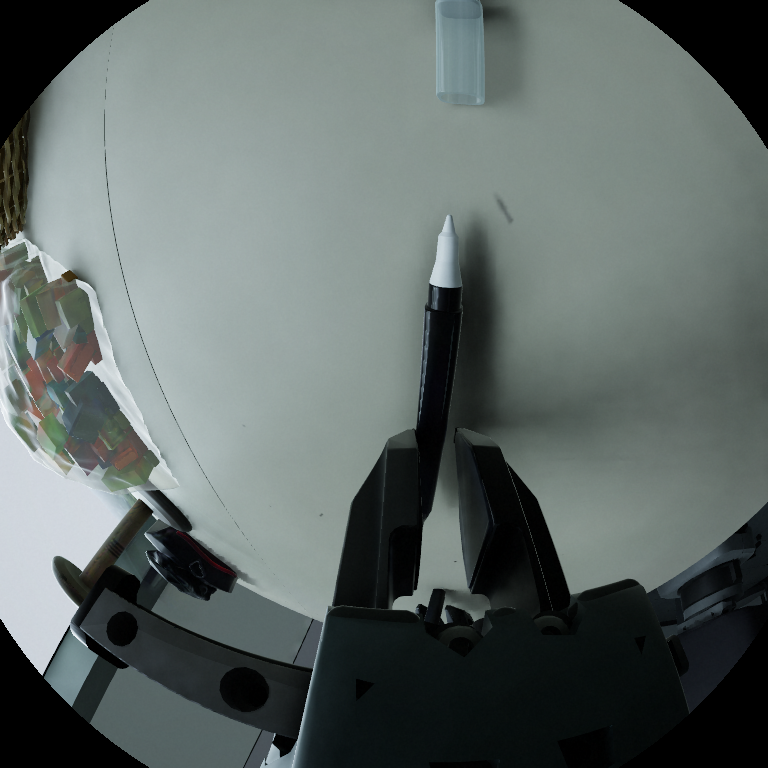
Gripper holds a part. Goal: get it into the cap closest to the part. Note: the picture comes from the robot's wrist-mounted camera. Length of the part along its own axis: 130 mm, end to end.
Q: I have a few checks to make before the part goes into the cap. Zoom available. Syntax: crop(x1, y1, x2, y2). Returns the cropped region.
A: crop(280, 0, 620, 340)
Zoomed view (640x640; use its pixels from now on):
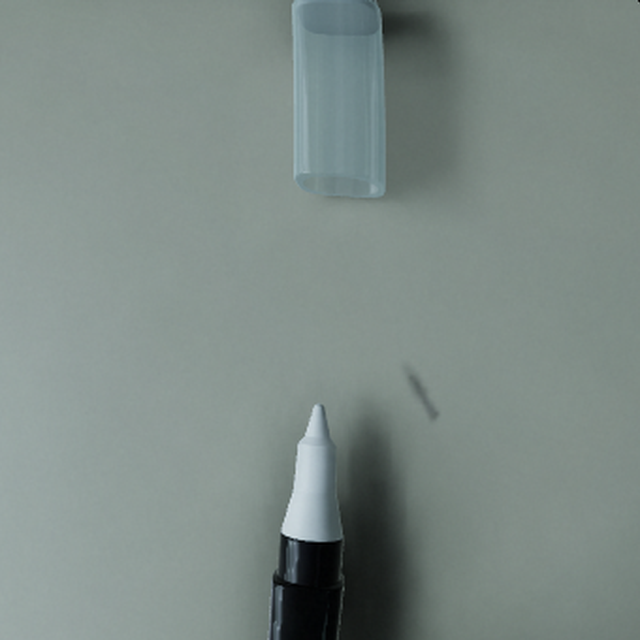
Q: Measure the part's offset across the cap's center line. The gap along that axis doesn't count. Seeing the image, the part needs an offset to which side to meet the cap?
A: The right
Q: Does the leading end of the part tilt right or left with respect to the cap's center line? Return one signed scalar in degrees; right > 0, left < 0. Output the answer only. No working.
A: -1
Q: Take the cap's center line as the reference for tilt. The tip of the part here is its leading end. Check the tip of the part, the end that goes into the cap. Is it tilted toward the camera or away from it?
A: Away from it
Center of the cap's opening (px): [340, 186]
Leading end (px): [319, 402]
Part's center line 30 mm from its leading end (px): [305, 621]
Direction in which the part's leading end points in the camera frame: [0.00, -0.84, -0.55]
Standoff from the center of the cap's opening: 28.7 mm
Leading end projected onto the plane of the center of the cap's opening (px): [327, 184]
